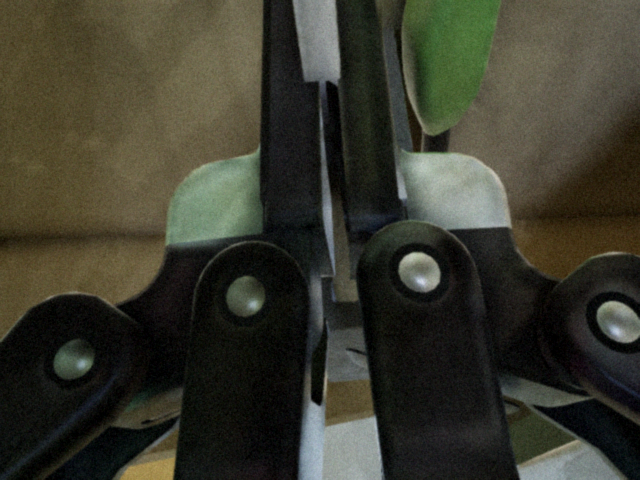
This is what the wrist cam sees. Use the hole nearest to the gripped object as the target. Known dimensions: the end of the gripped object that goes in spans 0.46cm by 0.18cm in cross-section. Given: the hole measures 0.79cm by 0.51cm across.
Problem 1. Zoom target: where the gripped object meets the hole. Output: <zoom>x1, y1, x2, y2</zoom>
<zoom>280, 210, 430, 360</zoom>
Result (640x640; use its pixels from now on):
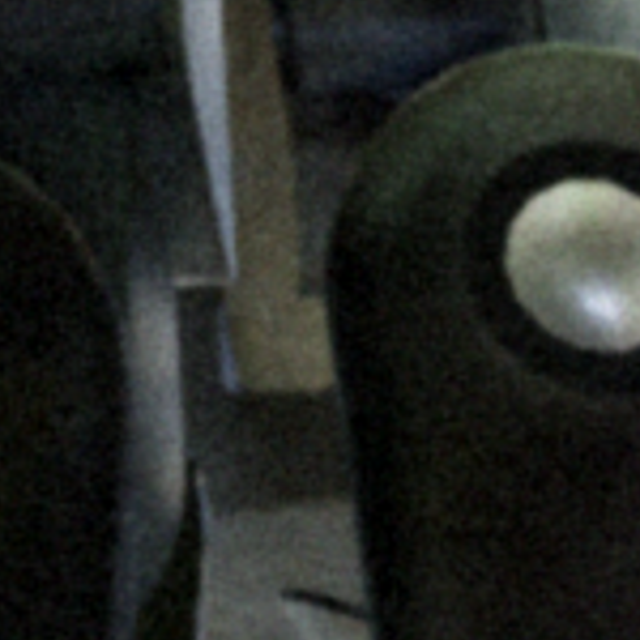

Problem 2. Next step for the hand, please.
Swing the gripped object's rear end 2° to the left and 7° toward the viewer, pivoting on its leading end. Roll it 5° anticlockwise, as seen from its rear end. Shift the gripped object 3.4 mm away from the viewer. Then push it straight in.
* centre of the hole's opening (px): (299, 336)
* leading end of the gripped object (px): (287, 379)
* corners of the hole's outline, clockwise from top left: (216, 297), (375, 282), (384, 377), (222, 392)
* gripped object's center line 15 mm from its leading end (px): (268, 200)
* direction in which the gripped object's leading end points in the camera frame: [0.09, 0.59, 0.80]
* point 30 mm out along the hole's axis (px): (244, 24)
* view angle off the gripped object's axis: 30°
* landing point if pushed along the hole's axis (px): (291, 403)
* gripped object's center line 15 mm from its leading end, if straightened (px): (260, 242)
